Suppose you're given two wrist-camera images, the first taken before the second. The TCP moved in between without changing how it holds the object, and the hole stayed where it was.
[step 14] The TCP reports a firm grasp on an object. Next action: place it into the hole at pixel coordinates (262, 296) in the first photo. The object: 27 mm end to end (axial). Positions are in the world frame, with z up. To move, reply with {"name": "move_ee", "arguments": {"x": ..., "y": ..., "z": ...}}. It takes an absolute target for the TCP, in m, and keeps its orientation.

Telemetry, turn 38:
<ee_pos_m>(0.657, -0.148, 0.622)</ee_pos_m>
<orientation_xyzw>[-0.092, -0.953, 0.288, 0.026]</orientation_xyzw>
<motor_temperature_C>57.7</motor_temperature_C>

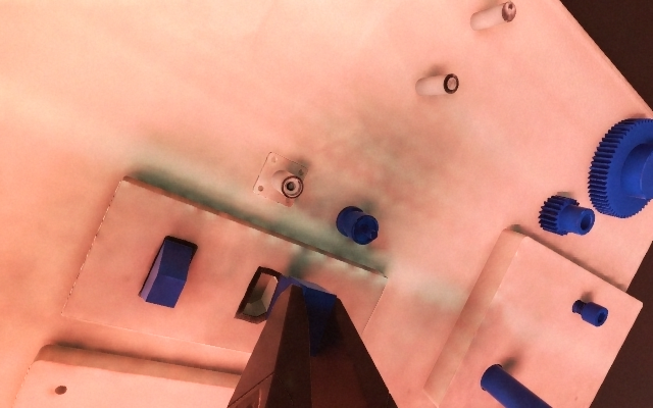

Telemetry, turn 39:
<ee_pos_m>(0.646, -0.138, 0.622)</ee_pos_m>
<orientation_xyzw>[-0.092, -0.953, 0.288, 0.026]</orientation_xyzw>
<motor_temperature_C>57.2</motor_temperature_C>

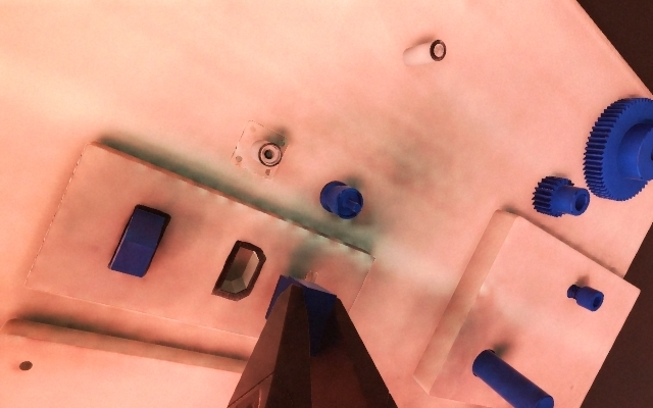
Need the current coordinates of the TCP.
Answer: (0.646, -0.138, 0.622)
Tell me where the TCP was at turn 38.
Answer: (0.657, -0.148, 0.622)
